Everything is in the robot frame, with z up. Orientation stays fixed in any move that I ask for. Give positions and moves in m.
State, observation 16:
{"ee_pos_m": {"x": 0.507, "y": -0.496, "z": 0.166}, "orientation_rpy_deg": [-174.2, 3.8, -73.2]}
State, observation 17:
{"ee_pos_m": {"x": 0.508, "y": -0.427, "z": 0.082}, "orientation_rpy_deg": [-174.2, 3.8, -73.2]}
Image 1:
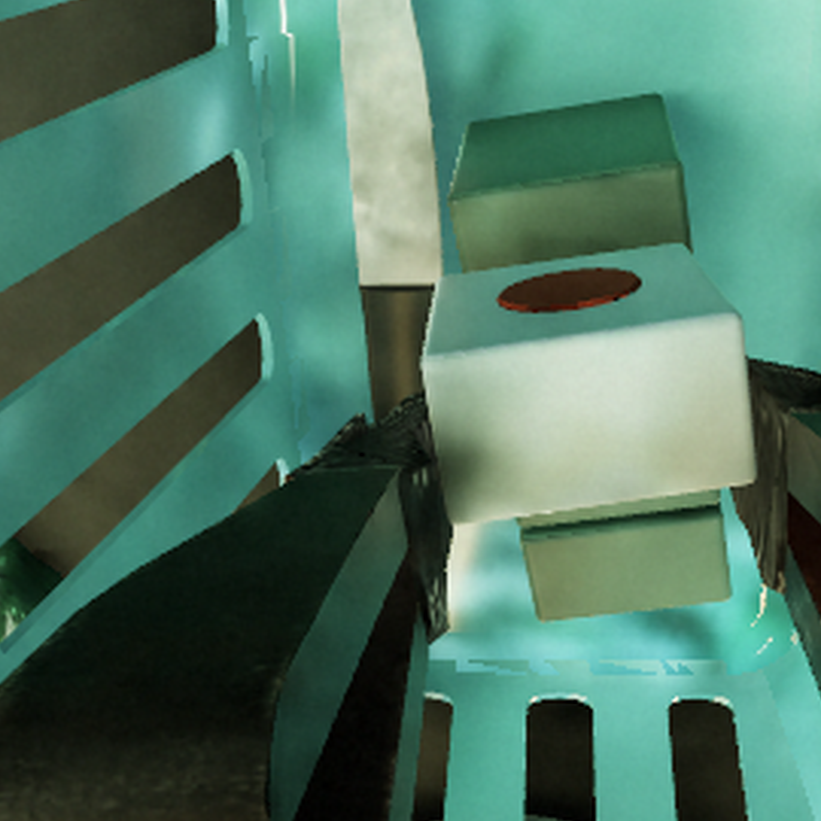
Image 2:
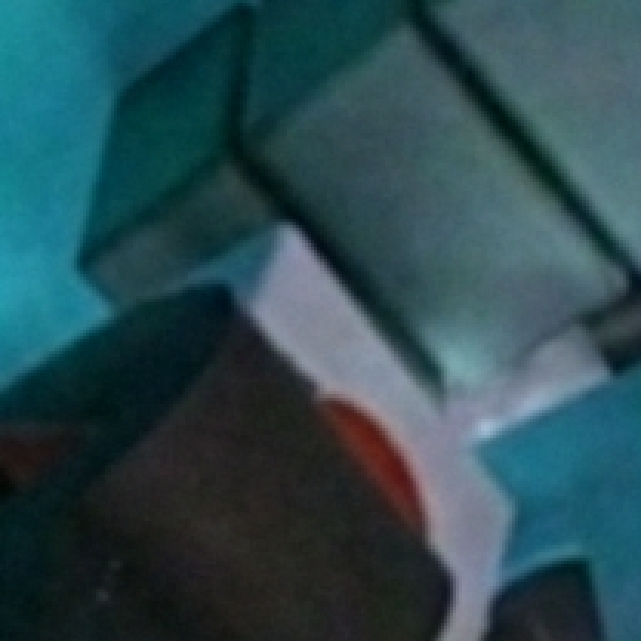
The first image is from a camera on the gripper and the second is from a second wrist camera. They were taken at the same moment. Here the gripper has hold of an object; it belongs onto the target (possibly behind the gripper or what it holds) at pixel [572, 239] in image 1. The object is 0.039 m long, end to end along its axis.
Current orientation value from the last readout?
[-174.2, 3.8, -73.2]

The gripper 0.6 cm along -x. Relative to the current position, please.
{"x": -0.006, "y": 0.000, "z": 0.000}
